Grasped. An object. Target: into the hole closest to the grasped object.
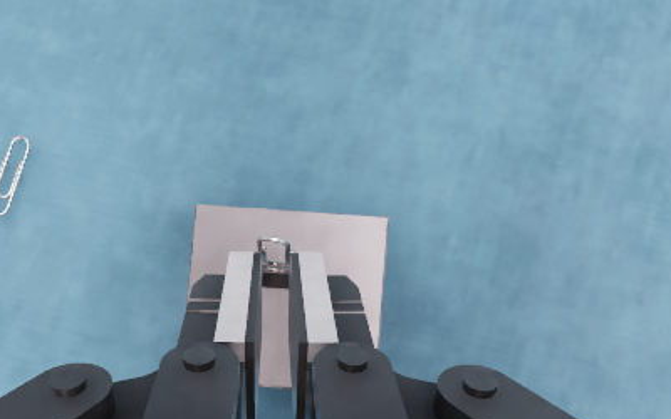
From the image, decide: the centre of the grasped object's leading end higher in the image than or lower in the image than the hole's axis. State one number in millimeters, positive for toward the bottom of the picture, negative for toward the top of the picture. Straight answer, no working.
-0.3
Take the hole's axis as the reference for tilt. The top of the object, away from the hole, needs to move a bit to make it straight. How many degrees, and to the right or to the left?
5.4° to the left
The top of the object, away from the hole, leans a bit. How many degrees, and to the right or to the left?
5.4° to the right
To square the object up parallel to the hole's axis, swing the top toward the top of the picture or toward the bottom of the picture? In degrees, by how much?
down, 5.4°
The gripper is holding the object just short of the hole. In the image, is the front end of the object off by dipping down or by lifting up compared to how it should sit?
down
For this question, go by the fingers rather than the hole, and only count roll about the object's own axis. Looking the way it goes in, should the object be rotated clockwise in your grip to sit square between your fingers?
No
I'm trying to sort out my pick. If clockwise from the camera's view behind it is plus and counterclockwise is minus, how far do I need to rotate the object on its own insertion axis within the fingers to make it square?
-10.5°
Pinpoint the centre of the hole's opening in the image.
(278, 277)
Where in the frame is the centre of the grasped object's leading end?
(275, 270)
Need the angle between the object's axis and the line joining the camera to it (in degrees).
12.6°
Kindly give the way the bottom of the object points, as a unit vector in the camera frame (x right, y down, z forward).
[-0.03, 0.16, 0.99]
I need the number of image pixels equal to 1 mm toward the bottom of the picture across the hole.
3.8
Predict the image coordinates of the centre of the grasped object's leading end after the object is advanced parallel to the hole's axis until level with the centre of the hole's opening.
(279, 276)
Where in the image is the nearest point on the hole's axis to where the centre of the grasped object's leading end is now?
(273, 271)
